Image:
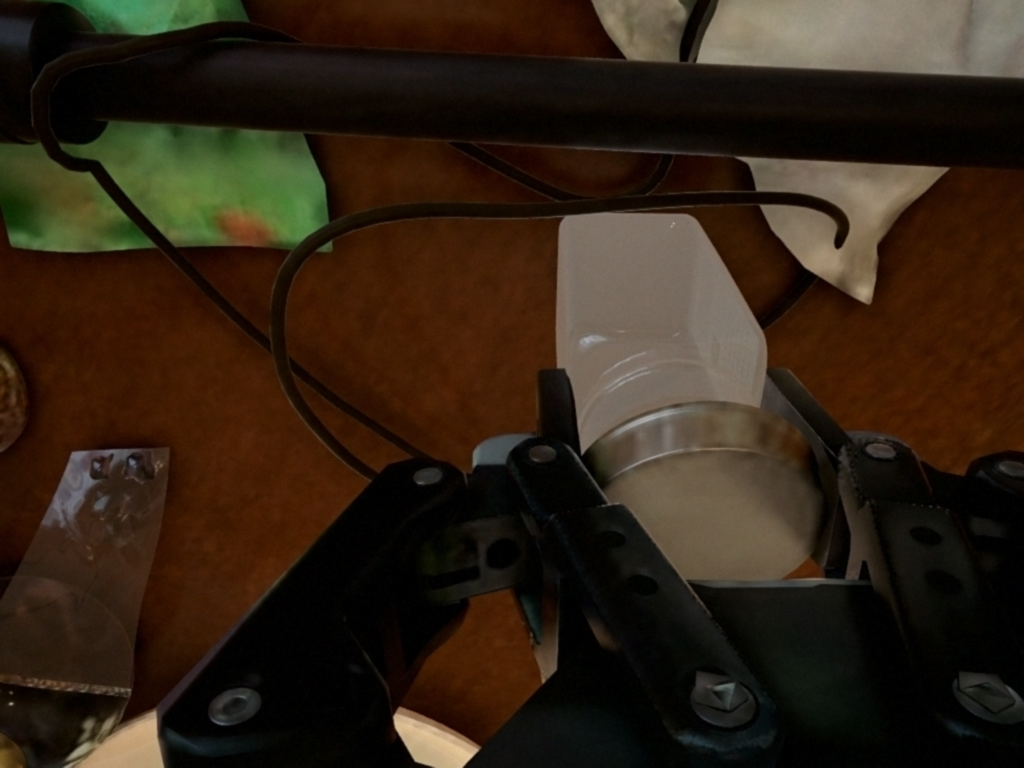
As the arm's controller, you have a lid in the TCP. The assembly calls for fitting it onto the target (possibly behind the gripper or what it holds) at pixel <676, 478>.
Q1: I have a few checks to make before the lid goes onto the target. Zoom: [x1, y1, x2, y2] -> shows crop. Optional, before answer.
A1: [560, 300, 940, 680]
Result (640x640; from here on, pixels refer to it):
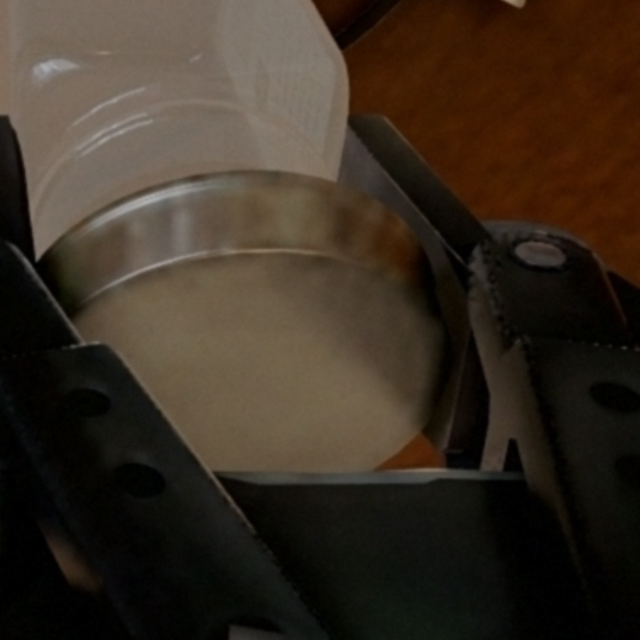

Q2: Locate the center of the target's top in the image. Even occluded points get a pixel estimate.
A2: (196, 300)

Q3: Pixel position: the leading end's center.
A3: (217, 318)

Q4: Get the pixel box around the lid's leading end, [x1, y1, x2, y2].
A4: [11, 165, 431, 441]

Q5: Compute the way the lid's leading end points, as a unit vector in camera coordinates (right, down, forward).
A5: [0.01, -0.66, 0.75]

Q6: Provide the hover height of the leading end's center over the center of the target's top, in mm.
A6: 6.2

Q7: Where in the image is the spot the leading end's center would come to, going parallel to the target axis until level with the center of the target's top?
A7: (207, 285)

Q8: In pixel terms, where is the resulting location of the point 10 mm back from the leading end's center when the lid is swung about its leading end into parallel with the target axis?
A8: (236, 377)

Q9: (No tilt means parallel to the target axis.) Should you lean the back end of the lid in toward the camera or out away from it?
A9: toward

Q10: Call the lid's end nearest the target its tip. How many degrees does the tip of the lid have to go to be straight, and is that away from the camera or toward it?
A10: 11°, away from the camera

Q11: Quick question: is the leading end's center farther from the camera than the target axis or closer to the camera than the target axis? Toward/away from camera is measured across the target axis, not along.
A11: Closer

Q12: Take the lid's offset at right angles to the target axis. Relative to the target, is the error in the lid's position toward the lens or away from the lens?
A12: Toward the lens

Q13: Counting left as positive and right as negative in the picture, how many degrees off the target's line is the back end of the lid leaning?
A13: 4°
